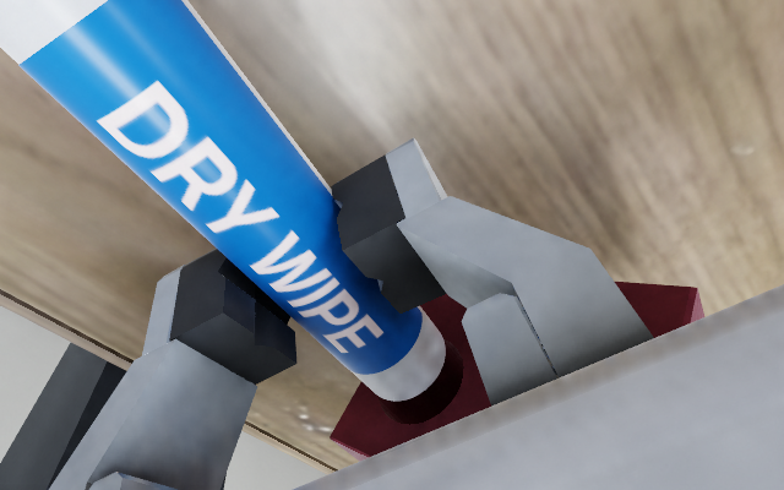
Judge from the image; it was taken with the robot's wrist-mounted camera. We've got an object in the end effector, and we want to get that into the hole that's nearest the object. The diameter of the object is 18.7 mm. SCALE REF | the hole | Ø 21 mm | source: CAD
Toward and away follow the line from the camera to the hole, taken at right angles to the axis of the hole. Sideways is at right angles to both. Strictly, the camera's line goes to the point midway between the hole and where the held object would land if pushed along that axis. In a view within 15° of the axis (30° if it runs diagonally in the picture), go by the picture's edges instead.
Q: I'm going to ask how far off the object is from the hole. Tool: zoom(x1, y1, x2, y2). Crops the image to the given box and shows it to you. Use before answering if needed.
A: zoom(110, 90, 510, 490)
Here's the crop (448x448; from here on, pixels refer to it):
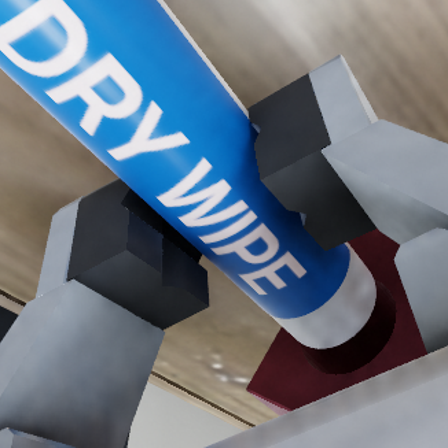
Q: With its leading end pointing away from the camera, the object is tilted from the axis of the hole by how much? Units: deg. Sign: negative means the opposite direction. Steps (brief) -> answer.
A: If it were straight, the object would be seen about 45° from end-on
It's seen about 41° from end-on
Its rear end leans 45 - 41 = 4° nearer to the camera, so its leading end points further from the camera
So: 4
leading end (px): (331, 303)
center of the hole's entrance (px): (346, 322)
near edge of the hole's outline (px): (377, 355)
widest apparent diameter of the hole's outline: 109 px
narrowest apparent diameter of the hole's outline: 81 px
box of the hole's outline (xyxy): [301, 277, 396, 374]
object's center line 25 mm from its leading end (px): (262, 226)
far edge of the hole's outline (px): (321, 295)
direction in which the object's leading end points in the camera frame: [0.46, 0.64, 0.61]
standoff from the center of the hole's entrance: 6.6 mm
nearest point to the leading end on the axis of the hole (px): (330, 305)
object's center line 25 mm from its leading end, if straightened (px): (256, 221)
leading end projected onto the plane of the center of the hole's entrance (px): (348, 321)
